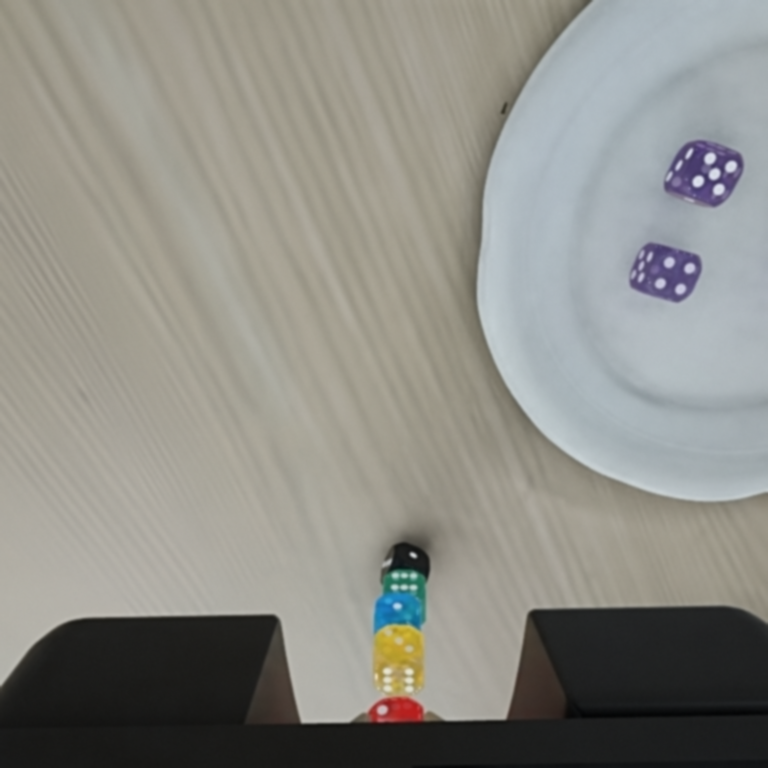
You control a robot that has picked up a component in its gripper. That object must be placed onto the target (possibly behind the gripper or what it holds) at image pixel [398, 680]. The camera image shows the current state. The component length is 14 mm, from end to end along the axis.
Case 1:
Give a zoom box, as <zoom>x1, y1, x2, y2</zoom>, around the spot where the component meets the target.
<zoom>360, 620, 480, 740</zoom>
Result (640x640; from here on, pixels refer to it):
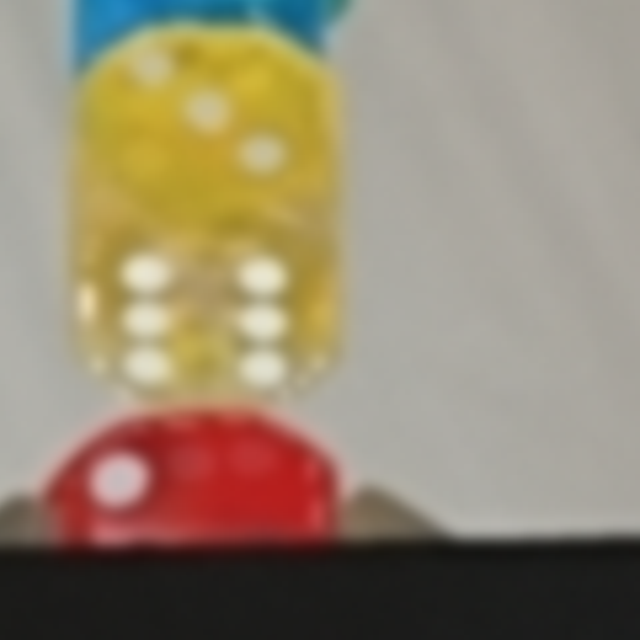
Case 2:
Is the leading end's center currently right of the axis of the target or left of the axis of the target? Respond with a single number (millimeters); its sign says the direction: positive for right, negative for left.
-0.1
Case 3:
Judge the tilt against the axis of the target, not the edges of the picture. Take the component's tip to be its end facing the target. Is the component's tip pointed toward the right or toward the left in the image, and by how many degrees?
Toward the left, 3°
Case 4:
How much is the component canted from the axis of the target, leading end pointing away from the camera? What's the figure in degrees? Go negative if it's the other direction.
-2
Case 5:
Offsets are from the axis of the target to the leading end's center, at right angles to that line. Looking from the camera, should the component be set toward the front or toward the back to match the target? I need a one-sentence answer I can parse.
It should be set toward the front.
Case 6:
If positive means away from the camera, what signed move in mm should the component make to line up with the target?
-0.7 mm
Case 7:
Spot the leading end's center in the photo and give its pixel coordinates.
[198, 505]
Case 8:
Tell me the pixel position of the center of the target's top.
[205, 321]
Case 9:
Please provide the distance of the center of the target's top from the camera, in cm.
17.6 cm
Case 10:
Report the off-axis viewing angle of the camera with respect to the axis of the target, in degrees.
46°
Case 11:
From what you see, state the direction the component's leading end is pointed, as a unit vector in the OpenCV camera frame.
[0.00, -0.36, 0.93]
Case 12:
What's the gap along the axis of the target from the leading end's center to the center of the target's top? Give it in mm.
10.2 mm
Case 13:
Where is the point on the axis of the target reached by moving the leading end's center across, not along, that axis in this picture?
[201, 495]
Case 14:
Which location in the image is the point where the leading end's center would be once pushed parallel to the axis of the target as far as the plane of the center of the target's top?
[202, 332]
